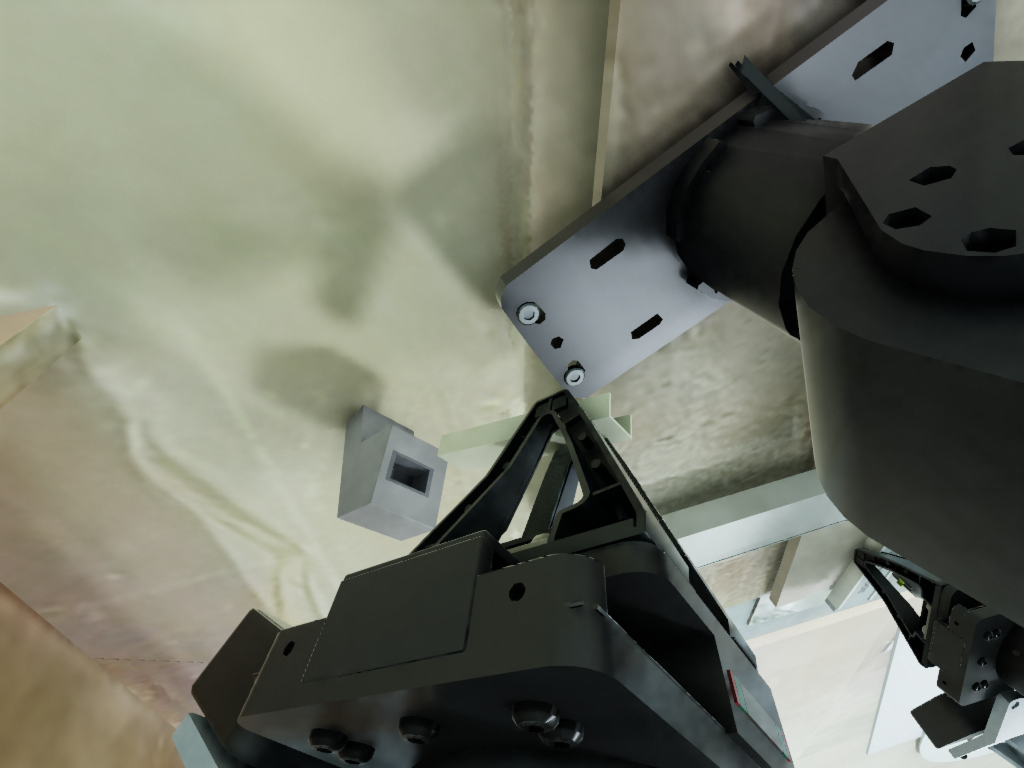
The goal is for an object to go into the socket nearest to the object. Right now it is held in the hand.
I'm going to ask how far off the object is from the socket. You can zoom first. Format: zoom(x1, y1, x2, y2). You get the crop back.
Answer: zoom(360, 380, 520, 540)
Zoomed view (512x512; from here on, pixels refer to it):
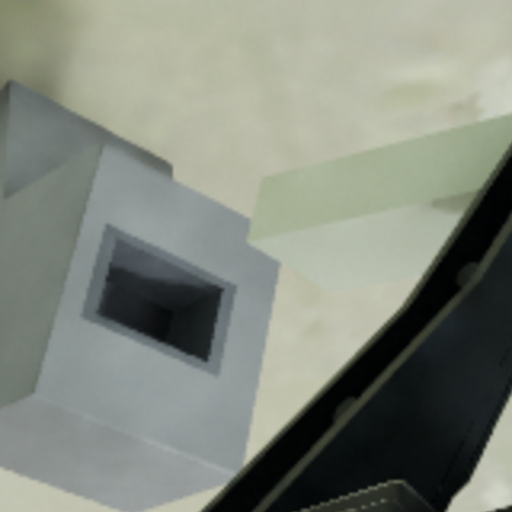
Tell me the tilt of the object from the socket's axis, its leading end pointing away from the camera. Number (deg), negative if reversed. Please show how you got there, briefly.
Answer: Leading end at [297, 236]
20 mm back along its center line: [416, 209]
If it were straight, that would be at [402, 186]
The difference has a component of 4.8 px further from the camera
At about 5.57 px/mm, that's 4.8 / 5.57 = 0.9 mm
Its tail end leans asin(0.9 / 20) = 3° that way, so its leading end points nearer to the camera
Final answer: -3
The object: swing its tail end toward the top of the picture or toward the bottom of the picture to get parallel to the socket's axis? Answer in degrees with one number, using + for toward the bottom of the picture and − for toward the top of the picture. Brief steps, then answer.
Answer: Leading end at [297, 236]
20 mm back along its center line: [416, 209]
If it were straight, that would be at [402, 186]
The difference has a component of 26.3 px toward the bottom of the picture
At about 8.32 px/mm, that's 26.3 / 8.32 = 3.2 mm
Its tail end leans asin(3.2 / 20) = 9° that way, so its leading end points toward the top of the picture
Final answer: -9
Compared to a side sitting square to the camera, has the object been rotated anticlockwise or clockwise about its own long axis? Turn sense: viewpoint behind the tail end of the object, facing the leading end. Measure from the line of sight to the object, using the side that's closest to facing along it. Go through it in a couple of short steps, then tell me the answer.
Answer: Across its leading end, its midline runs from [290, 268] to [304, 204]
Square to the camera, that would run from [304, 270] to [290, 201]
So it's rolled about 33° clockwise
Final answer: clockwise
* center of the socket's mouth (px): [162, 300]
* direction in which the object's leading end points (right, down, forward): [-0.79, 0.25, 0.56]
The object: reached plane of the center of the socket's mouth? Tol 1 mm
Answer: no
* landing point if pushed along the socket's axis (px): [163, 298]
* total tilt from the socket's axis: 9 deg
